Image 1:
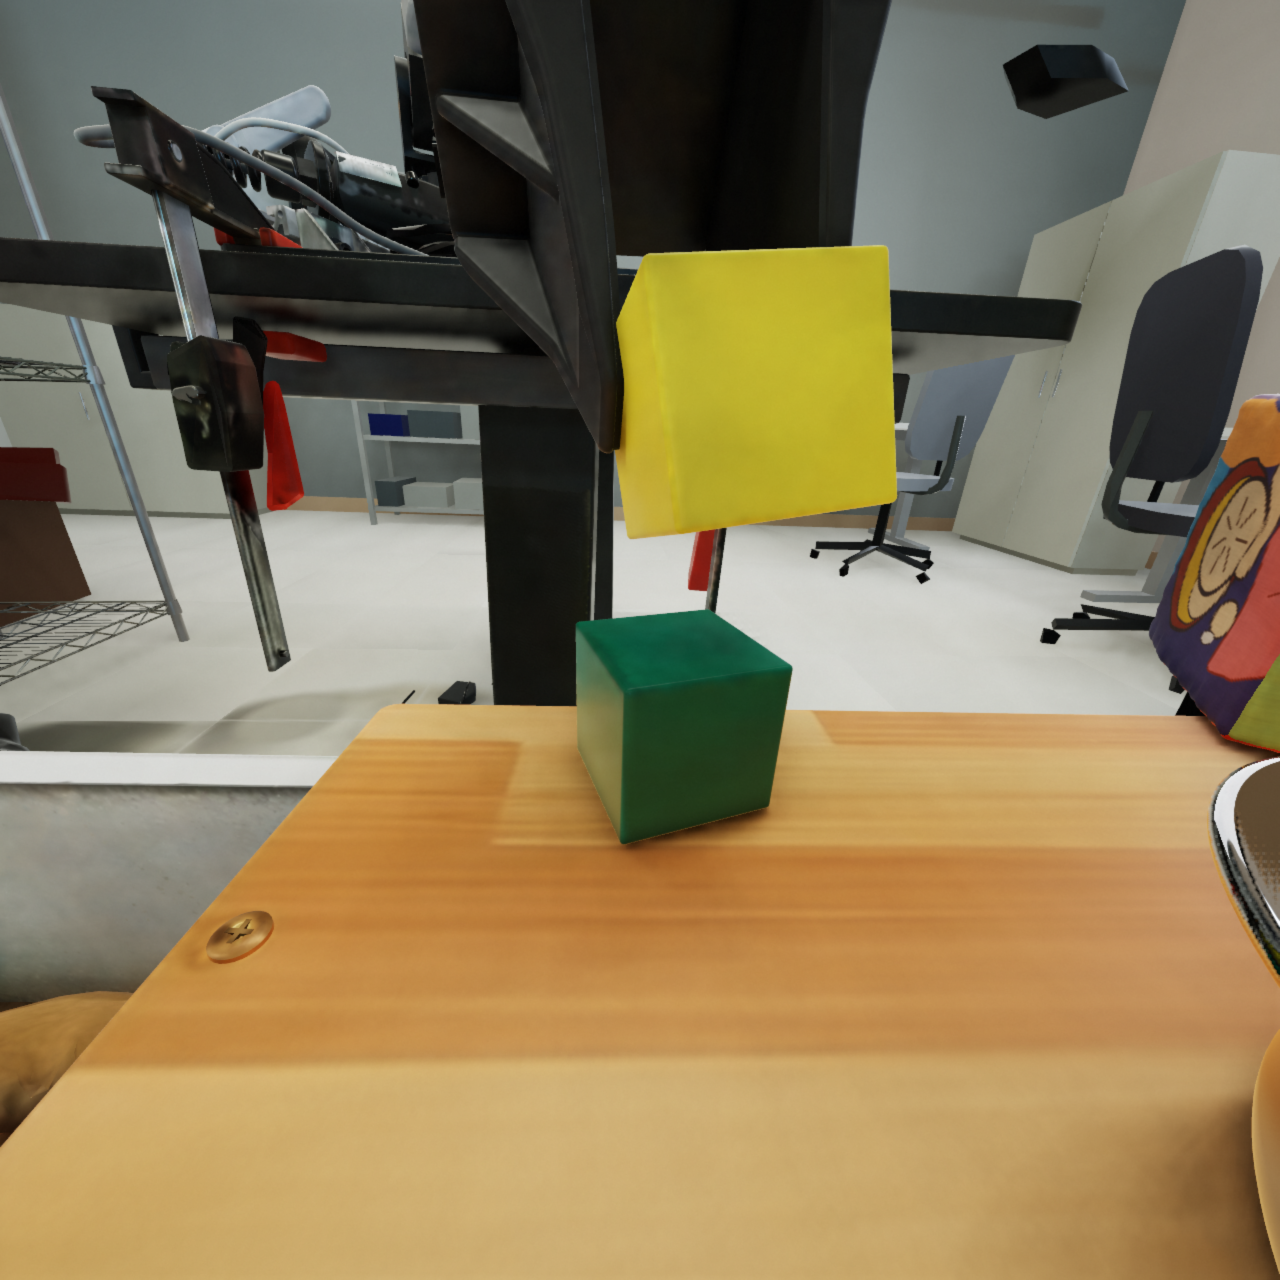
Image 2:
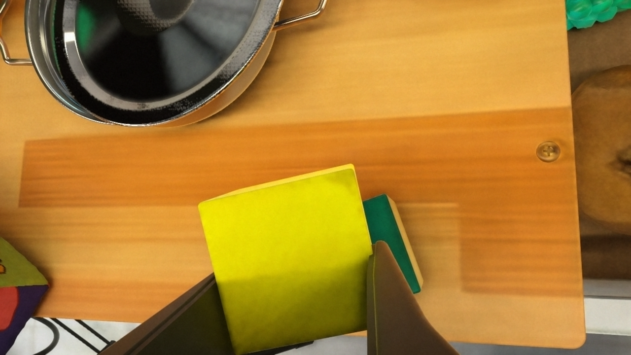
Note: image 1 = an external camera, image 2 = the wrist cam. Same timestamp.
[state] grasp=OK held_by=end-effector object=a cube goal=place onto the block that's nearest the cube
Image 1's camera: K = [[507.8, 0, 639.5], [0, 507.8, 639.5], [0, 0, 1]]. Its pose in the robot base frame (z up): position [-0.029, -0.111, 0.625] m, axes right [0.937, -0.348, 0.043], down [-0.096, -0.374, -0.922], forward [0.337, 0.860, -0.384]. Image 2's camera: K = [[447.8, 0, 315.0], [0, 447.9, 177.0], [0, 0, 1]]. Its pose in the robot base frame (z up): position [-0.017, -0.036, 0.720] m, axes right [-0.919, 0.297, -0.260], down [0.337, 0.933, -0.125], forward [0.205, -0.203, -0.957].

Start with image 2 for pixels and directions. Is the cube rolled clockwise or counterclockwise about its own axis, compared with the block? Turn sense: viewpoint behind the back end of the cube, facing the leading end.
Clockwise

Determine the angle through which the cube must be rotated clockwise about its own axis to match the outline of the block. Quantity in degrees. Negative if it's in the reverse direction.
-7

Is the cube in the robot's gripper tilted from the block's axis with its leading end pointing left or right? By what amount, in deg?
10° left

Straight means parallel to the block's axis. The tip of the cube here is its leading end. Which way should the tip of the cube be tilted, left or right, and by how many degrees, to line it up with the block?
Right, 10 degrees

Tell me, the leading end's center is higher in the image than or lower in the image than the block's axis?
Higher

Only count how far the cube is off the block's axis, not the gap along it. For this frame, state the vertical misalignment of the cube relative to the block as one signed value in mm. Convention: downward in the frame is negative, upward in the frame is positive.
+6 mm

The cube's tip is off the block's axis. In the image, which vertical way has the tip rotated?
Up

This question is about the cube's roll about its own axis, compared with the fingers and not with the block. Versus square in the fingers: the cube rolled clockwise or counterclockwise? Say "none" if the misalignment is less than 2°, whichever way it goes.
none
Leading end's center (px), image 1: (743, 523)
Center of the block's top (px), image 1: (676, 641)
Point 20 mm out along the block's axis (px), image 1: (684, 526)
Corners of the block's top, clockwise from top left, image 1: (574, 619), (711, 608), (796, 666), (623, 690)
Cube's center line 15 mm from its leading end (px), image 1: (732, 416)
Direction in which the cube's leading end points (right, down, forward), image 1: [0.14, 0.97, 0.20]
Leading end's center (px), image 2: (307, 234)
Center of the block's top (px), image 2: (354, 257)
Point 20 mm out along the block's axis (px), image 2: (340, 261)
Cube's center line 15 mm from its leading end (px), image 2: (300, 248)
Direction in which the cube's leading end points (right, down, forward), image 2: [0.08, -0.06, 0.99]
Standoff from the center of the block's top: 22 mm
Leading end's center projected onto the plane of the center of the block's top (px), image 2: (328, 235)
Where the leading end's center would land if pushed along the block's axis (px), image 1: (727, 657)
